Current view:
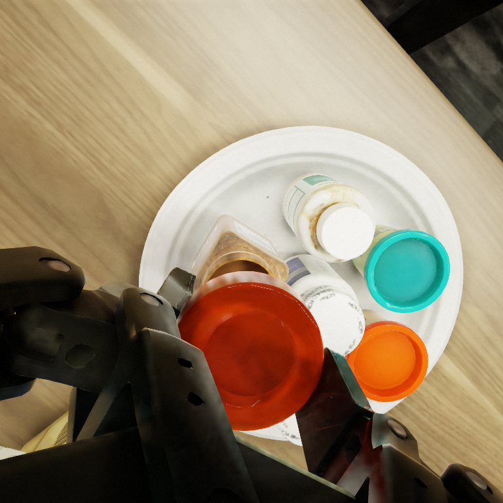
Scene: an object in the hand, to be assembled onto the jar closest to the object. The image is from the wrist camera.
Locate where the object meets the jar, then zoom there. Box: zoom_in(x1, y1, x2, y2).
zoom_in(120, 233, 390, 503)
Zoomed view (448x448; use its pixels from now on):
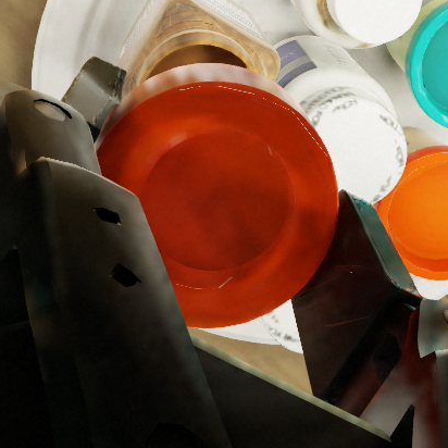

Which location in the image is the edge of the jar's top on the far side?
(209, 163)

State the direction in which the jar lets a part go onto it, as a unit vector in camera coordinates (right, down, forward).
[-0.07, -0.20, 0.98]

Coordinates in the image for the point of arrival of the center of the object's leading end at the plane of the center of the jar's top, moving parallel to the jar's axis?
(193, 74)

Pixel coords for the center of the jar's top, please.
(200, 102)

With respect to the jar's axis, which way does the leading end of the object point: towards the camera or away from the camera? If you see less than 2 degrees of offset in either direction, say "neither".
Away

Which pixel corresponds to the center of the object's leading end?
(207, 179)

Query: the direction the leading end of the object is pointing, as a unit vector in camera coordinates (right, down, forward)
[-0.06, -0.14, 0.99]

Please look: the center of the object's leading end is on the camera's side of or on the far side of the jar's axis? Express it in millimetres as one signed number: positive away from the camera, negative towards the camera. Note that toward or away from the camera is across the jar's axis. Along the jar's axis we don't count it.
-9

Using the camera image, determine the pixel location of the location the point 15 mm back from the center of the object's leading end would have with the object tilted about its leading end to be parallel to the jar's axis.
(211, 213)

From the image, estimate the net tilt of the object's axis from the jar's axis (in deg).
3 degrees
